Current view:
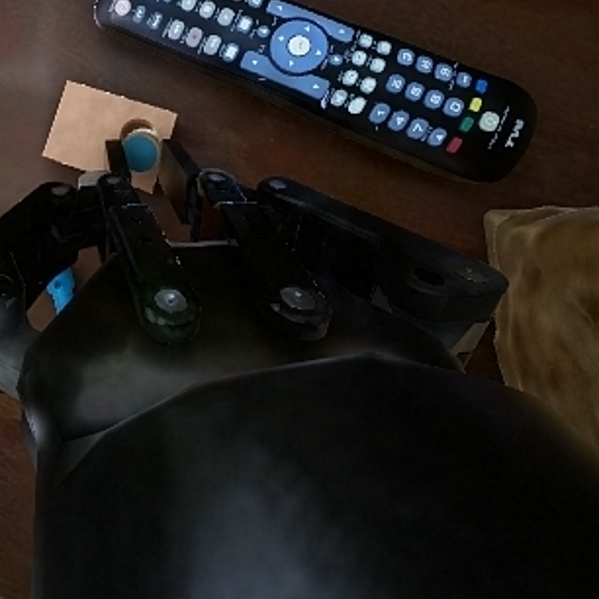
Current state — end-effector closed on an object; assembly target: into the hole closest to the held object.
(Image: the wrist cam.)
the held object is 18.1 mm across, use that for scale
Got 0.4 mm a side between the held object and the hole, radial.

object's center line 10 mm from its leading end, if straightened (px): [143, 145]
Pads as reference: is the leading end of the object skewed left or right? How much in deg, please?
14° right
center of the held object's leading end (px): [142, 147]
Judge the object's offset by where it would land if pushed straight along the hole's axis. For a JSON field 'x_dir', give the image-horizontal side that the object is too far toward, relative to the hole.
right
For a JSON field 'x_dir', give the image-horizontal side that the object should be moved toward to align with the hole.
left
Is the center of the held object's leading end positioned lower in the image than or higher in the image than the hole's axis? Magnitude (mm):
5.7 mm lower
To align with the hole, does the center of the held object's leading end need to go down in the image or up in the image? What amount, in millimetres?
5.7 mm up
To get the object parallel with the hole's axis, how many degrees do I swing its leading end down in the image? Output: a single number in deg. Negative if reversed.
12
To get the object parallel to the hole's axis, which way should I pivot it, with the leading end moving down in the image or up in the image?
down
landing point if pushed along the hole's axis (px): [142, 148]
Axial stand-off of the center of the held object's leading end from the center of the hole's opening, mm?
Can't tell exactly from nearly end-on: probably 0 to 20 mm. A look from the side would help.
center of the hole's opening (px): [138, 137]
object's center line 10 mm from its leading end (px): [141, 149]
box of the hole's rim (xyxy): [119, 118, 157, 155]
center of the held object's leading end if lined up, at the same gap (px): [138, 135]
